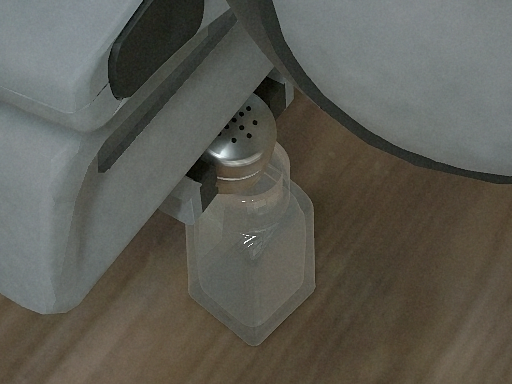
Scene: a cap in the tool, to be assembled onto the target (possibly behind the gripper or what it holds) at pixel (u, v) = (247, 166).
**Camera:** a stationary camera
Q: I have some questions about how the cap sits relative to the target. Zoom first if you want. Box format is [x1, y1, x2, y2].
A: [90, 20, 360, 290]
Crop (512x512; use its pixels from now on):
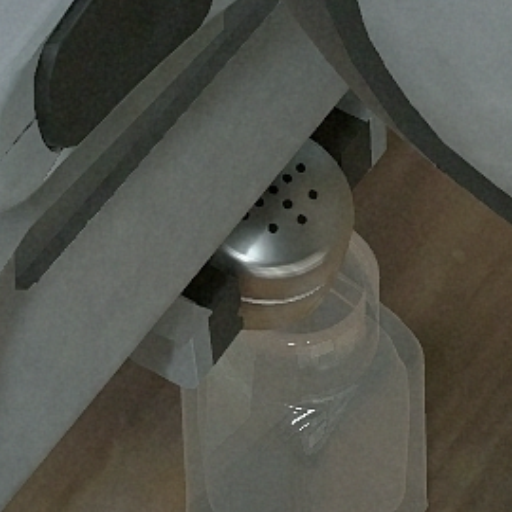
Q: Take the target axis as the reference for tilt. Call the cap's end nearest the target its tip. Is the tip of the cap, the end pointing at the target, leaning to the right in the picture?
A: No
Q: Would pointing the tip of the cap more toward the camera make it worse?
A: No
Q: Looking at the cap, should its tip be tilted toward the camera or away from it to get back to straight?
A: toward
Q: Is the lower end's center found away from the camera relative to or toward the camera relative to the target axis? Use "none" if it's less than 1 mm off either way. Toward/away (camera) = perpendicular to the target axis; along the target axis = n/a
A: toward
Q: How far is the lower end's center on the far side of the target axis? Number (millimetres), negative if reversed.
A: -5.1
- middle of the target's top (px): [298, 277]
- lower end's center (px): [249, 247]
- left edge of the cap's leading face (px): [159, 243]
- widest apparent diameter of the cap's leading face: 182 px
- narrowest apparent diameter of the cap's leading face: 160 px
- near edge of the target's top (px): [302, 346]
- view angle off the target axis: 34°
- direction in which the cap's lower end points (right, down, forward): [-0.20, 0.40, 0.89]
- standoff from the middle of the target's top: 18.1 mm
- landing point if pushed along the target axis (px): [253, 302]
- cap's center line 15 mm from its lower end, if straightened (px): [246, 197]
